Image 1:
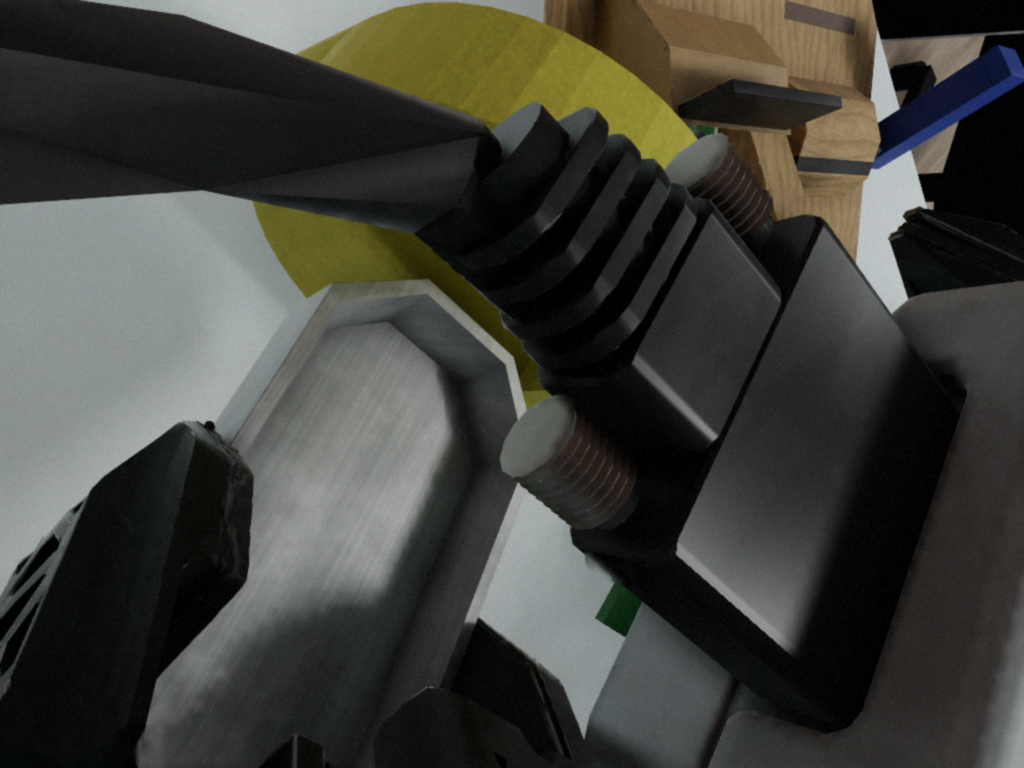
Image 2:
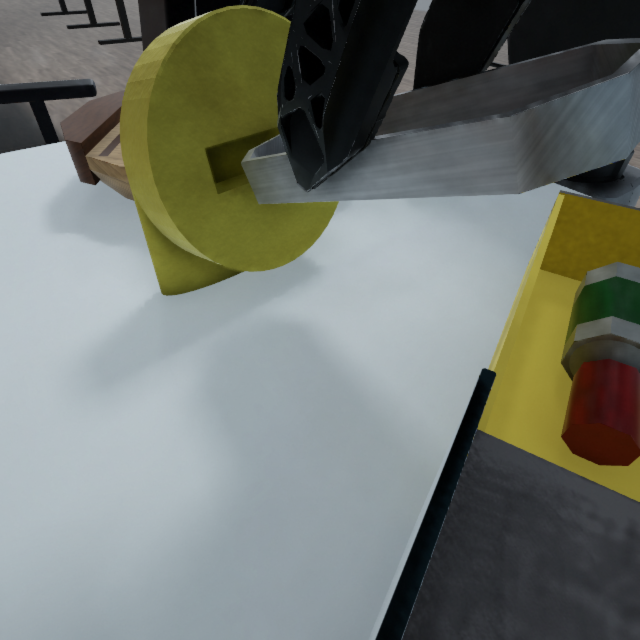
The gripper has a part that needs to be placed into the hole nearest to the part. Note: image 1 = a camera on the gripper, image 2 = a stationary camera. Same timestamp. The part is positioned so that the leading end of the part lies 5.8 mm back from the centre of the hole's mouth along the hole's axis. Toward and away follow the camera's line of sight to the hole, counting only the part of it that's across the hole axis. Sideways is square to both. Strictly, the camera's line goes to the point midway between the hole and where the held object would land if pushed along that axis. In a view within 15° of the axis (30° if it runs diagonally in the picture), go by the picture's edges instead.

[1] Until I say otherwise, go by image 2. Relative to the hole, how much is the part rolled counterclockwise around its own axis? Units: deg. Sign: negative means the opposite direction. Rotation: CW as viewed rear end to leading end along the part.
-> +8

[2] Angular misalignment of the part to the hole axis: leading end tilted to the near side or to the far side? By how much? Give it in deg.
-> Far side, 2 degrees

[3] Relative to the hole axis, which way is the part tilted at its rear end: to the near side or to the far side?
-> Near side

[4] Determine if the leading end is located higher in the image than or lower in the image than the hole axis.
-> Lower

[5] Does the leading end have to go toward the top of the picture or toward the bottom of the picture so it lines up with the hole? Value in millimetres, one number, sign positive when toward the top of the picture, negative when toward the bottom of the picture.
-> +2

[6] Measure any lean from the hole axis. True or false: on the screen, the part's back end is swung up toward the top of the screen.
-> True

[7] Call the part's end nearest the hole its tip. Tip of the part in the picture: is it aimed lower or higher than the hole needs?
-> lower

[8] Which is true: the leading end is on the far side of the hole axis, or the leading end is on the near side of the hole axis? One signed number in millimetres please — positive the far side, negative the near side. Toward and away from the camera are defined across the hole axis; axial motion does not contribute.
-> +2

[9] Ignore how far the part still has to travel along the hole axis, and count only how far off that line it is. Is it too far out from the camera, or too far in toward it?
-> Too far out from the camera, 2 mm.

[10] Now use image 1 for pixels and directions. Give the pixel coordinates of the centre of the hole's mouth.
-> [463, 306]

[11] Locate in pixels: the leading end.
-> [449, 329]

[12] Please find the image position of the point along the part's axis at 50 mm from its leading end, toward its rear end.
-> [355, 513]

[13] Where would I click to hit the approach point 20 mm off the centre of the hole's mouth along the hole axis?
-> [422, 372]

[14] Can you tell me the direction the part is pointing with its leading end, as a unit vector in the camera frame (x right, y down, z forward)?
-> [0.33, -0.77, 0.54]

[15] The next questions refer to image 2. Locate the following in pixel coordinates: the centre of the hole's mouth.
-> [267, 153]

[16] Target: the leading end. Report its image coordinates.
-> [278, 157]

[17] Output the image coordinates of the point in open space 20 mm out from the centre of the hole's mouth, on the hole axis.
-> [294, 154]

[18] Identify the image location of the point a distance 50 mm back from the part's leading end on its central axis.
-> [355, 145]

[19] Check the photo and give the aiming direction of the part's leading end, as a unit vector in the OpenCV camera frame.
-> [-0.67, -0.18, 0.72]

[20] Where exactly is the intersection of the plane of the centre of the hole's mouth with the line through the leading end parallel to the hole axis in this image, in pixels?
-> [270, 157]

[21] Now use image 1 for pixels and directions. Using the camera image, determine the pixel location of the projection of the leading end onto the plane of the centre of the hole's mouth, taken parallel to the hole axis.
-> [460, 311]

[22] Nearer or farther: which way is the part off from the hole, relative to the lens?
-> Farther

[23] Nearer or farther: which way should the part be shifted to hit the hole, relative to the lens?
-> Nearer
